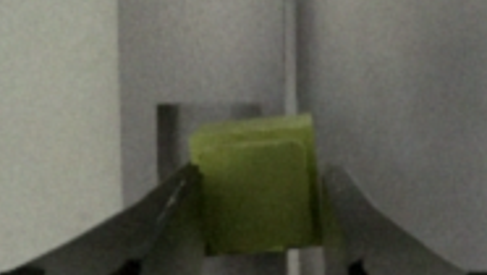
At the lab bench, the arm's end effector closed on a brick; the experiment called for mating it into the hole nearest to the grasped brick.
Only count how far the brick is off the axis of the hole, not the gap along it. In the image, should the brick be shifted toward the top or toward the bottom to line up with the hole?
Toward the top
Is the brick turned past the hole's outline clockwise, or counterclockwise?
counterclockwise
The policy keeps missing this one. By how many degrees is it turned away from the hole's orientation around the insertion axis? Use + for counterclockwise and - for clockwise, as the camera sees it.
4°
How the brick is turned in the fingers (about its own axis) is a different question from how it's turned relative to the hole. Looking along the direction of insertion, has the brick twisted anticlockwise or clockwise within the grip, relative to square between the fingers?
anticlockwise
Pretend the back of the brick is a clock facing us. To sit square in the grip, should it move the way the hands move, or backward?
It should move the way the hands move, 5°.
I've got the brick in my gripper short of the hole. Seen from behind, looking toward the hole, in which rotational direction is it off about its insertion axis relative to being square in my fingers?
Counter-clockwise
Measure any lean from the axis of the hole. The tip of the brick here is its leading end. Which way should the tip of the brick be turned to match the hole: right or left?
Right
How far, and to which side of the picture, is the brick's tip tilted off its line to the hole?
6° to the left
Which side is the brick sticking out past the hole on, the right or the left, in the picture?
right
